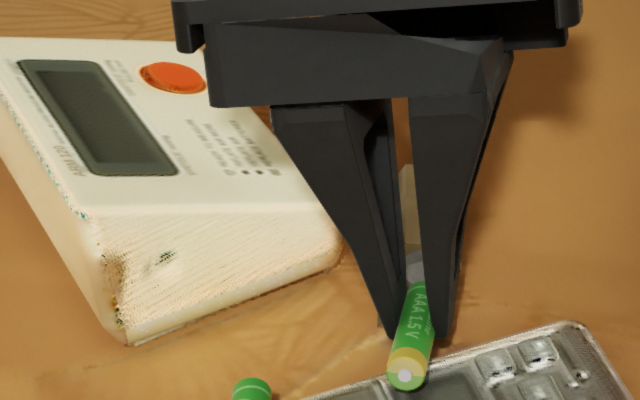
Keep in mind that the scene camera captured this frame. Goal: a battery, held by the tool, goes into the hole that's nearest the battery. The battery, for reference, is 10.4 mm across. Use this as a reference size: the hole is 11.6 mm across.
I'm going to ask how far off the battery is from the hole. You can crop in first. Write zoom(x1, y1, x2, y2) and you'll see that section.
zoom(350, 190, 550, 390)
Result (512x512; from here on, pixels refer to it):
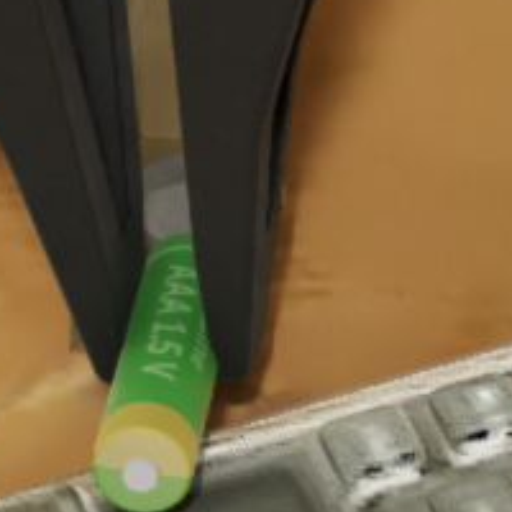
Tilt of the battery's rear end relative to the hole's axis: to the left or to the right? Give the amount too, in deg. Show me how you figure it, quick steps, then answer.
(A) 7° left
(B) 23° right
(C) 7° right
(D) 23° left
Leading end at (192,272)
30 mm back along its center line: (157,407)
If it were straight, that would be at (194,449)
The difference has a component of 35.8 px to the left
At about 9.61 px/mm, that's 35.8 / 9.61 = 3.7 mm
Its rear end leans asin(3.7 / 30) = 7° that way, so its leading end points to the right
So: A
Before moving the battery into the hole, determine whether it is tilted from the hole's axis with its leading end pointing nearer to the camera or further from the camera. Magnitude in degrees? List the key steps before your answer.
If it were straight, the battery would be seen about 38° from end-on
It's seen about 29° from end-on
Its rear end leans 38 - 29 = 9° nearer to the camera, so its leading end points further from the camera
So: 9° further
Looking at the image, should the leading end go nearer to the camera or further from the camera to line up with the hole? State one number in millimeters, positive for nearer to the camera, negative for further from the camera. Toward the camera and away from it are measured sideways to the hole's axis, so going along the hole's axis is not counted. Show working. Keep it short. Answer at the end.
Leading end at (192,272), hole at (188,204)
Gap along the axis ≈ 7.6 mm
Pushed straight in, it lands at (191,230)
Its miss has a component of 25.4 px further from the camera
Scale that way ≈ 7.2 px/mm
Offset = 25.4 / 7.2 = 3.5 mm
So: 3.5
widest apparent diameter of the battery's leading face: 95 px
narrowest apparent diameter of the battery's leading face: 82 px
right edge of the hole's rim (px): (241,204)
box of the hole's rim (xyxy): [135, 162, 240, 246]
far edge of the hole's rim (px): (188,246)
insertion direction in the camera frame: [0.04, -0.57, 0.82]
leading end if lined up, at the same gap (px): (188,246)
